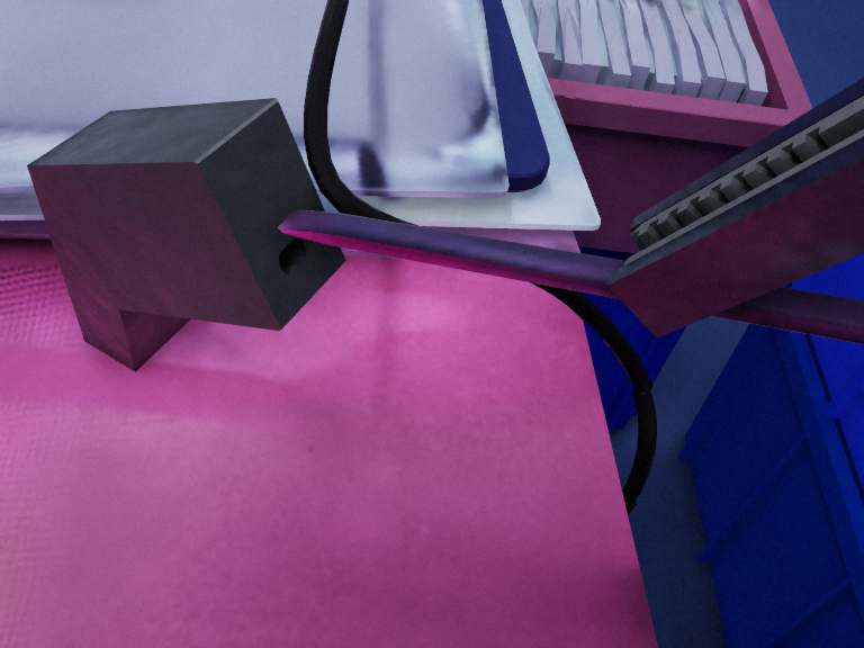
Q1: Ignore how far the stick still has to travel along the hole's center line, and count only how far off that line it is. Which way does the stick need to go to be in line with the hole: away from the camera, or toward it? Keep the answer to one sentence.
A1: It needs to go away from the camera.
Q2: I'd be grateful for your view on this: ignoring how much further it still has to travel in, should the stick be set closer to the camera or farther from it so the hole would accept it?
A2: farther
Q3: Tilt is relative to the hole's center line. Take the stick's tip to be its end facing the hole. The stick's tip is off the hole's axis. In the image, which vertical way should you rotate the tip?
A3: Down
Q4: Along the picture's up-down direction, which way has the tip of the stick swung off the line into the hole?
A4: Upward
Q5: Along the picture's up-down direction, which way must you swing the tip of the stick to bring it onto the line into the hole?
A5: Downward
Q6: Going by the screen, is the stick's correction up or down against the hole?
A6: The correction is down on the screen.
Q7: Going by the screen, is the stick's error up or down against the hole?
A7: The error is up on the screen.
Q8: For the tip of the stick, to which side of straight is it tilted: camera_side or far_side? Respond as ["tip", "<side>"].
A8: ["tip", "camera_side"]
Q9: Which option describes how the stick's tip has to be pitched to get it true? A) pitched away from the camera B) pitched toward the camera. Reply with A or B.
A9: A
